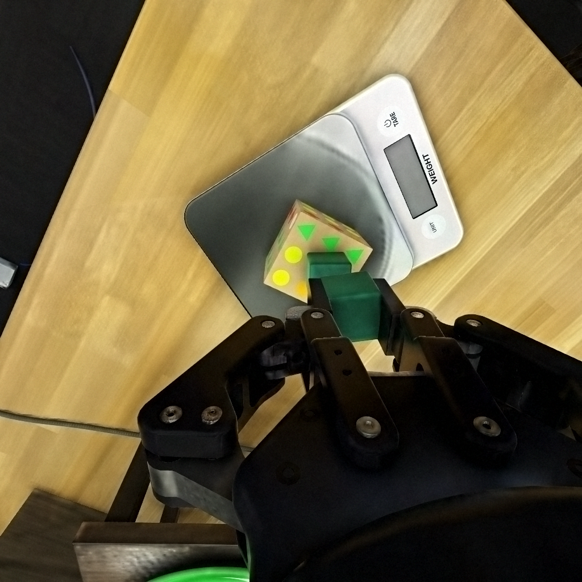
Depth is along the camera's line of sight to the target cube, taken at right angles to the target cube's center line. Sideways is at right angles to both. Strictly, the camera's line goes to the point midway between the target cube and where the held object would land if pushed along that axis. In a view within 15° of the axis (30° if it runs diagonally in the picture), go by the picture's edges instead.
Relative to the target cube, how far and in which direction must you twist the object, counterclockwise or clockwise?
Twist it 8° clockwise.
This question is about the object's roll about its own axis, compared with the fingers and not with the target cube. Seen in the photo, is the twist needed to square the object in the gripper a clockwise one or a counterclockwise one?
It's a clockwise twist.
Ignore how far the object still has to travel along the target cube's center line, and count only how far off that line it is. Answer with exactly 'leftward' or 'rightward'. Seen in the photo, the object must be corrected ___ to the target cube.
leftward
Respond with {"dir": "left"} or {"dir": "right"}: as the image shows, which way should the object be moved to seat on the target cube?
{"dir": "left"}
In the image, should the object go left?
Yes
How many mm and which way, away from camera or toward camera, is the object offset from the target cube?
4.4 mm toward the camera.
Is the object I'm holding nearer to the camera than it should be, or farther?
It's nearer than it should be.
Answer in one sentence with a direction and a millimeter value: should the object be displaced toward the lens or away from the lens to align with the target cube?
It should be displaced 4.4 mm away from the lens.
